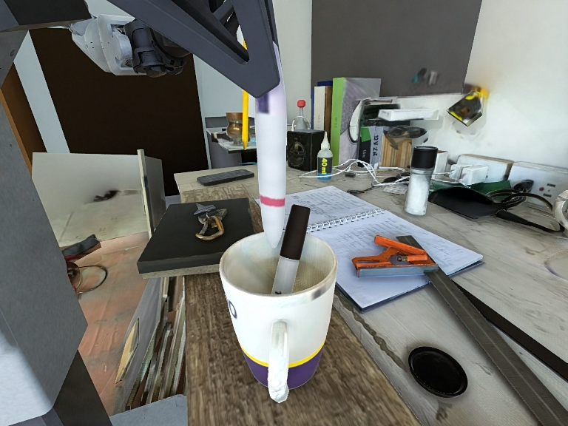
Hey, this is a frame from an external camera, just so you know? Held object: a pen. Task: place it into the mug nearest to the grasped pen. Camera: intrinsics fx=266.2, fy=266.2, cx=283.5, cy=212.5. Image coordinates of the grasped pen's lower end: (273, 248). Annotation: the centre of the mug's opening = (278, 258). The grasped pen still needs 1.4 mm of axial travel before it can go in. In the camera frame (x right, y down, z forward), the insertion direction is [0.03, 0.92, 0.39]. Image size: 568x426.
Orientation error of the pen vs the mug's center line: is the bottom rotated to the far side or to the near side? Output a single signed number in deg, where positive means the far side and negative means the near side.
17

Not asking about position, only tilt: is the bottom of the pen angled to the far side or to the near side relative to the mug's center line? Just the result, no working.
Far side

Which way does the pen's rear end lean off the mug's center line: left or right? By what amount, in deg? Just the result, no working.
1° right

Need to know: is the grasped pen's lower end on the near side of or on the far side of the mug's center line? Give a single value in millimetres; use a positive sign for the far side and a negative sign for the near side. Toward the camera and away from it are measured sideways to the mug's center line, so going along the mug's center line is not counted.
12.4

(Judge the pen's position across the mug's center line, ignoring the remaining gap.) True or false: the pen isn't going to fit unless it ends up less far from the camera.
True

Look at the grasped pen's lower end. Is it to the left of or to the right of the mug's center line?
Left

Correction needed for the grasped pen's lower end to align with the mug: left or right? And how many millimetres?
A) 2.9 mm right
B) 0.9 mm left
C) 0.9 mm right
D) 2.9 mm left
A

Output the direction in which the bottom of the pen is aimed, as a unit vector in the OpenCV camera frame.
[-0.01, 0.77, 0.64]

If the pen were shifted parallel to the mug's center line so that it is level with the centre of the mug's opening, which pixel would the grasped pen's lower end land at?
(273, 249)
